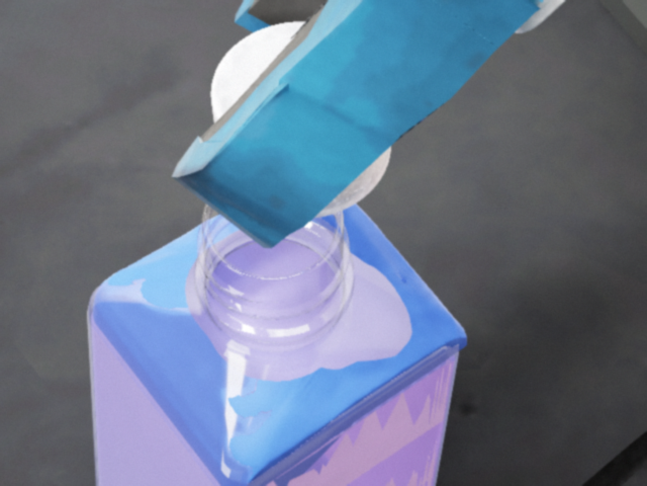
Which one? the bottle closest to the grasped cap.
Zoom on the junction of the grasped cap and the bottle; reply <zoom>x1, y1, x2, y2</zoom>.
<zoom>140, 40, 460, 360</zoom>
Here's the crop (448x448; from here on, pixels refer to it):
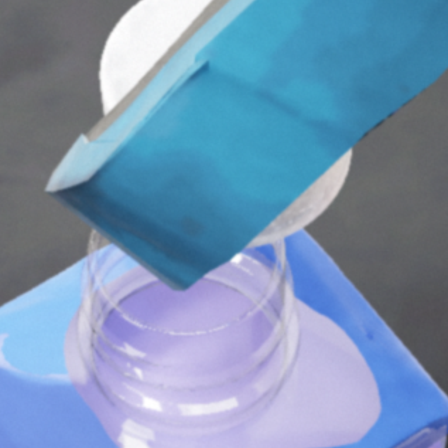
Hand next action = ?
Tilt the grasped cap's back end 7° to the right, pivoting on its leading end. Move the grasped cap 6.2 mm to the left and 14.3 mm toward the viewer. Then slide it straight on.
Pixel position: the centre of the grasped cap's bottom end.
(230, 151)
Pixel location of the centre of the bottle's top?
(186, 249)
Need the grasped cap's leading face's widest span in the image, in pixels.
243 px
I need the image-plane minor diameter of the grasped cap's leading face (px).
194 px
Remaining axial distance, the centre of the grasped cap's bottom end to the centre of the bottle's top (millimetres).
8.8 mm
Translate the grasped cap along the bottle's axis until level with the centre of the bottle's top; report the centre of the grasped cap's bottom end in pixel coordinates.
(228, 182)
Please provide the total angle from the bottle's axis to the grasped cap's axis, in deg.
7°
